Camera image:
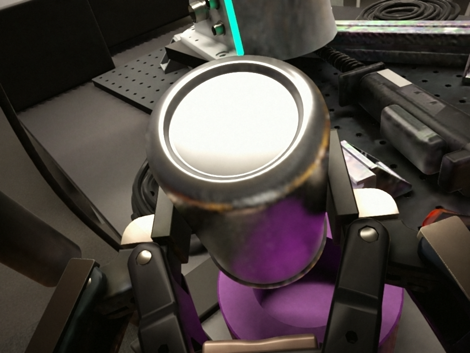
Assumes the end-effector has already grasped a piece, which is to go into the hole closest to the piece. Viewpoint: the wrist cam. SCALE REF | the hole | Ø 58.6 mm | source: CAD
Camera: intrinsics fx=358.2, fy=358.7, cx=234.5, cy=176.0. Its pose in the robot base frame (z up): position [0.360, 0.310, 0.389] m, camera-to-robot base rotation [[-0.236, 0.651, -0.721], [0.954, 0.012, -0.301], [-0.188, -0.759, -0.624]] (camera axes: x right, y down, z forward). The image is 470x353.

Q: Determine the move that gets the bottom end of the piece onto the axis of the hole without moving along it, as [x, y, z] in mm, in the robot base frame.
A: [-3.3, 16.0, 0.0]

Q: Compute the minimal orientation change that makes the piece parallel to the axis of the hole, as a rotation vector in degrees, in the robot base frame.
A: [5, -21, 0]

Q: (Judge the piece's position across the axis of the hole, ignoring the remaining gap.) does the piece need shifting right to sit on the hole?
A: yes

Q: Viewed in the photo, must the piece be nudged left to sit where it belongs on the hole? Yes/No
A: No

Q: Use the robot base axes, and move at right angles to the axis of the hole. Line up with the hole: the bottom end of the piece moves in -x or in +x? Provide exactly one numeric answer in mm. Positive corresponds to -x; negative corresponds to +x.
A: 3

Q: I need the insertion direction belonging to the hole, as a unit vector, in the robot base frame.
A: [0.00, 0.00, -1.00]

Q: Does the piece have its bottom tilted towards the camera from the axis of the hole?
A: No

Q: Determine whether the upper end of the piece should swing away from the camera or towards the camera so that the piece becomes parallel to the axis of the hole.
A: Away

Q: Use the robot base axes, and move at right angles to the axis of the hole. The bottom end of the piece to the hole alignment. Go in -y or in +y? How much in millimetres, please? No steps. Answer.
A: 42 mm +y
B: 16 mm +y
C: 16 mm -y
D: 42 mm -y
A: B

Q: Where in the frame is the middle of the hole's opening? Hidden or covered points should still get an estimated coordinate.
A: (305, 275)

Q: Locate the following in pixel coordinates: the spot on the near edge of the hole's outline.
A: (315, 327)

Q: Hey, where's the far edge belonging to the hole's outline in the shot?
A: (296, 233)

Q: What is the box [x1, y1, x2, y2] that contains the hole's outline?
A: [251, 233, 362, 327]

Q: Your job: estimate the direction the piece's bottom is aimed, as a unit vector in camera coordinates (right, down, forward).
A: [0.18, 0.47, 0.86]

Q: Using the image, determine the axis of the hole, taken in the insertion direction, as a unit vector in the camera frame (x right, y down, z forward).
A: [0.19, 0.76, 0.62]

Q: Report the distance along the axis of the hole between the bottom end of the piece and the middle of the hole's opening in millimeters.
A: 42 mm

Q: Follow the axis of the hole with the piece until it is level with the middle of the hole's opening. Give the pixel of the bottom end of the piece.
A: (274, 277)
